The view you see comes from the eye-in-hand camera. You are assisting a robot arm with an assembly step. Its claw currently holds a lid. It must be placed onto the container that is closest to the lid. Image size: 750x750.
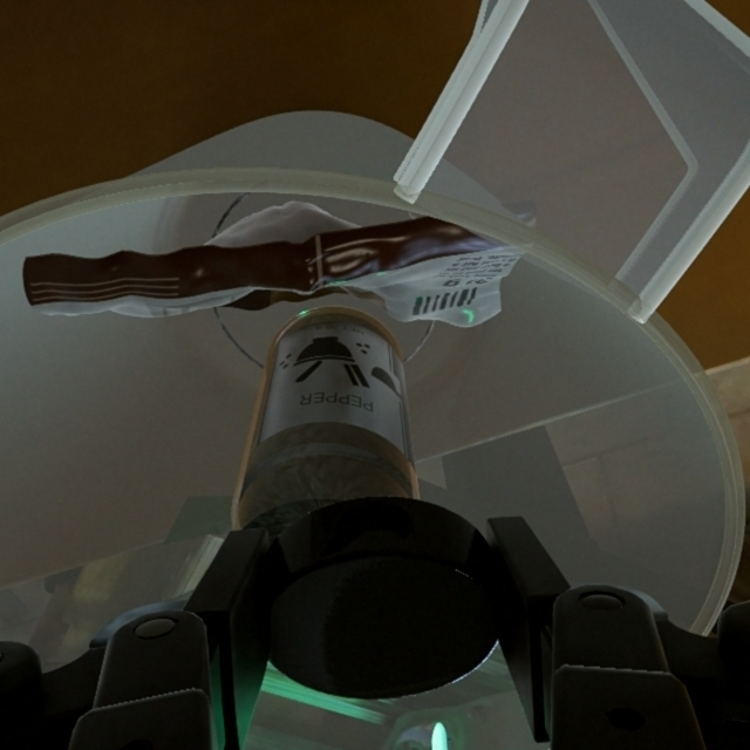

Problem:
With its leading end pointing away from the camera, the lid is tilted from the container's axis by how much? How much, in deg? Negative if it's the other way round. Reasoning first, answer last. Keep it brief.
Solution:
Leading end at x=378, y=577
10 mm back along its center line: x=380, y=622
If it were straight, that would be at x=379, y=619
The difference has a component of 3.4 px further from the camera
At about 3.77 px/mm, that's 3.4 / 3.77 = 0.9 mm
Its back end leans asin(0.9 / 10) = 5° that way, so its leading end points nearer to the camera
So: -5

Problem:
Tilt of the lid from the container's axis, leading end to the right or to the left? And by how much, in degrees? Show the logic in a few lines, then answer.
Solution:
Leading end at x=378, y=577
10 mm back along its center line: x=380, y=622
If it were straight, that would be at x=379, y=619
The difference has a component of 0.9 px to the right
At about 5.54 px/mm, that's 0.9 / 5.54 = 0.2 mm
Its back end leans asin(0.2 / 10) = 1° that way, so its leading end points to the left
So: left, 1°

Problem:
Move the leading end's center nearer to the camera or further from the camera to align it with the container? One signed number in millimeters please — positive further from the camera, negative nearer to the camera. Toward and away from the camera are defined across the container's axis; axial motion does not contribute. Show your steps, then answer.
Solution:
Leading end at x=378, y=577, container at x=326, y=524
Gap along the axis ≈ 21.7 mm
Pushed straight on, it lands at x=375, y=502
Its miss has a component of 22.9 px nearer to the camera
Scale that way ≈ 3.41 px/mm
Offset = 22.9 / 3.41 = 6.7 mm
So: +6.7

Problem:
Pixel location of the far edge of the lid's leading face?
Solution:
x=374, y=644

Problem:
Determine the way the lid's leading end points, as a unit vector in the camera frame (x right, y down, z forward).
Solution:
[-0.04, -0.58, 0.81]
